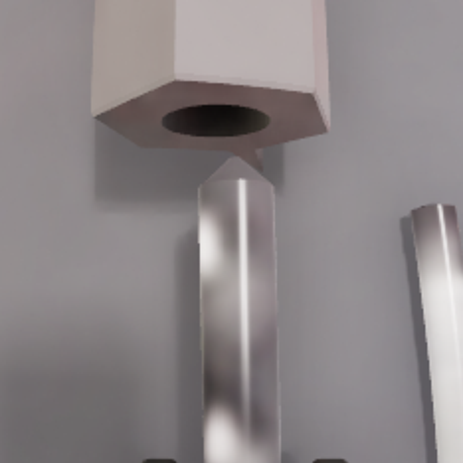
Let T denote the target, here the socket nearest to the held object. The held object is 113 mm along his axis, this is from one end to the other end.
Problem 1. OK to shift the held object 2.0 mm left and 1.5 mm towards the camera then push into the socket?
Yes. It's already straight, so go ahead.
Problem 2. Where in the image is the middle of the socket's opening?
[215, 121]
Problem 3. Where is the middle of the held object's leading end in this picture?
[235, 157]
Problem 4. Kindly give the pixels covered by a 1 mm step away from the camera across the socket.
2.9
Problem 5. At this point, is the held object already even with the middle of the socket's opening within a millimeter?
no
